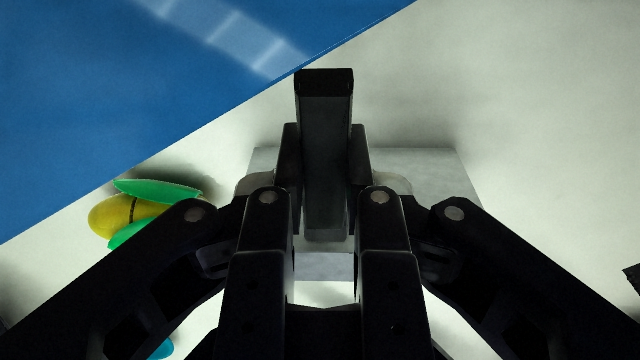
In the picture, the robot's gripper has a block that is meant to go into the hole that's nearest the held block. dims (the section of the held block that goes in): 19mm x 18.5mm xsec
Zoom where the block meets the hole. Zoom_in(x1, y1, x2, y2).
zoom_in(150, 40, 470, 360)
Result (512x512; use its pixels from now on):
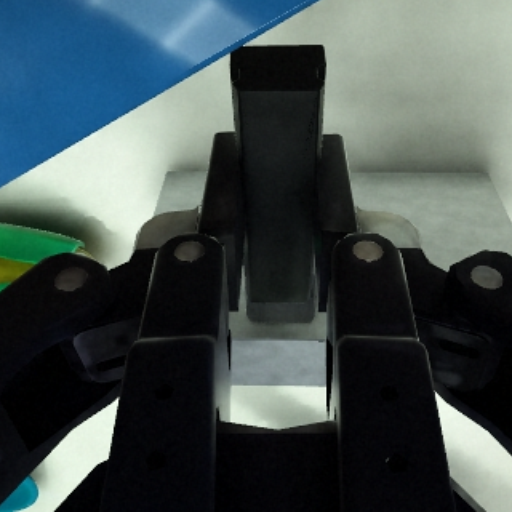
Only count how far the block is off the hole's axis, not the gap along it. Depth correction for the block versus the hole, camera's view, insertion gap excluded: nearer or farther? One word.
farther
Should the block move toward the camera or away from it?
away
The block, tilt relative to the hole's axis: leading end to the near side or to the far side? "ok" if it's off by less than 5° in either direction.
far side
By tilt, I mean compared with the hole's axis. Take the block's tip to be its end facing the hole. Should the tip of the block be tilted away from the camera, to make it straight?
No
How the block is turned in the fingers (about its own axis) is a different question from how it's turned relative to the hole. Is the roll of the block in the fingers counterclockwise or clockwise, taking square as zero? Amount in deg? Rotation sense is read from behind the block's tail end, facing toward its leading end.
0°
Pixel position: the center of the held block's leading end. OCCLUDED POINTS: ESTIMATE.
(277, 277)
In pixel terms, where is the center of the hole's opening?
(279, 296)
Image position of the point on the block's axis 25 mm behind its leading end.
(277, 217)
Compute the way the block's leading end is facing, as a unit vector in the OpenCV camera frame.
[0.01, 0.66, 0.75]
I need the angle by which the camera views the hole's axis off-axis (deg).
45°
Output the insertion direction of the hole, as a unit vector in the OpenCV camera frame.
[0.01, 0.79, 0.62]
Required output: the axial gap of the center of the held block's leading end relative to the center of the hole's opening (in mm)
13.5 mm
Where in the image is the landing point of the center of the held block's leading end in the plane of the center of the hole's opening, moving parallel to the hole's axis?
(278, 311)
